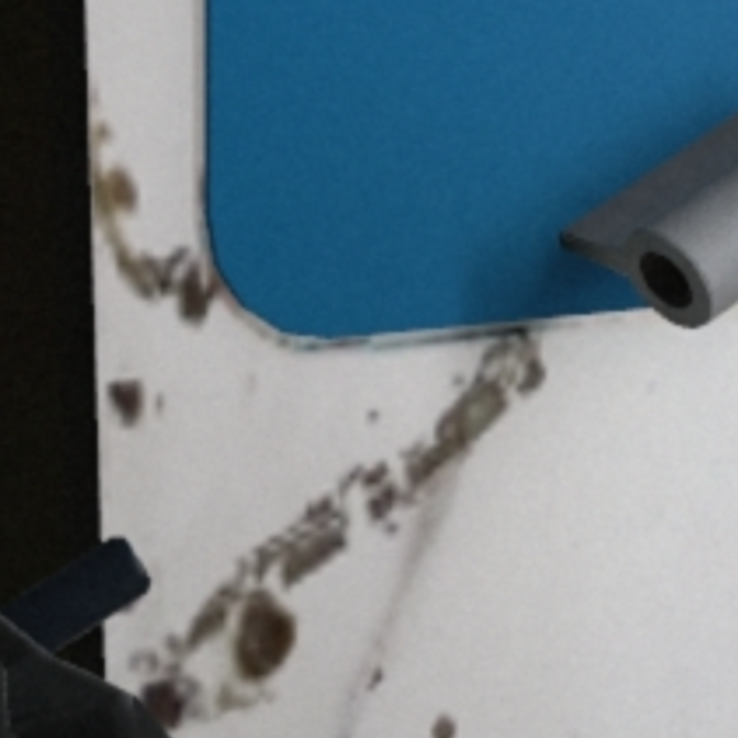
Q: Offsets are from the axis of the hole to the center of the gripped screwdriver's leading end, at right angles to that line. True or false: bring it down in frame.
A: True

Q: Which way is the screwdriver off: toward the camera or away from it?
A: Toward the camera, 8.1 mm.

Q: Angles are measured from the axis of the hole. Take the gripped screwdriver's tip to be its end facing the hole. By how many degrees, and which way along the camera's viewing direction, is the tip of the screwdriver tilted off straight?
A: 12° toward the camera
